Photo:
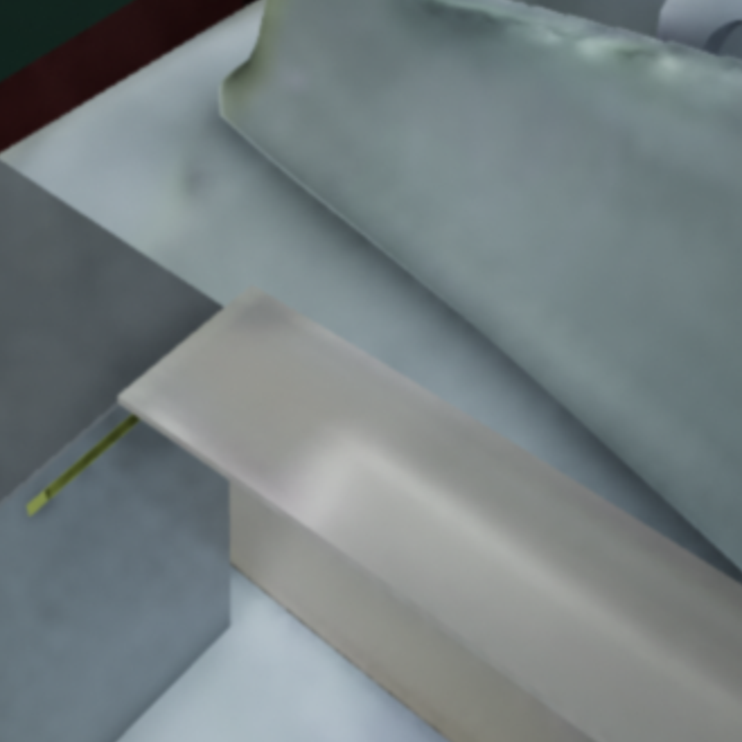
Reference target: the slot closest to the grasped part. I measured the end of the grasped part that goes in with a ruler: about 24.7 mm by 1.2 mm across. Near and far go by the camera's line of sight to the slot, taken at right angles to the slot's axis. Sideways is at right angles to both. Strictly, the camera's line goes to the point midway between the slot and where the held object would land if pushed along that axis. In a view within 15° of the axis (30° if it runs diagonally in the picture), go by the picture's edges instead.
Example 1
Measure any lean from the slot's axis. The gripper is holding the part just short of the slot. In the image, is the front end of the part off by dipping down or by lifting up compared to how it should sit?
down

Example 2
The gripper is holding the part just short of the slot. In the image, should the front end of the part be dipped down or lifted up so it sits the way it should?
up

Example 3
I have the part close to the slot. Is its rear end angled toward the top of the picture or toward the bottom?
Top

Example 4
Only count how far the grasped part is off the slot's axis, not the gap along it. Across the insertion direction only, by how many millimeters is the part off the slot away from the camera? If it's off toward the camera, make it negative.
-6 mm

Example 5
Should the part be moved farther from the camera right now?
Yes

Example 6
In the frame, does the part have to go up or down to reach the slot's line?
It has to go down in the frame.

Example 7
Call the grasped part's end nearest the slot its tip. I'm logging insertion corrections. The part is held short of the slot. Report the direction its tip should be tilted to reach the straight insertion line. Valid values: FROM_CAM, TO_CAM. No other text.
TO_CAM

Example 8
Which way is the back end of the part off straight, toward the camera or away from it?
Toward the camera, by 2°.

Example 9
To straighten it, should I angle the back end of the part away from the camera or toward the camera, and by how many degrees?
Away from the camera, 2 degrees

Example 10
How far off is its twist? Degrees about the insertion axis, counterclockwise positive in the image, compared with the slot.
-6

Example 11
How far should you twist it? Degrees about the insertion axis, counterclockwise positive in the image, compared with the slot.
+6
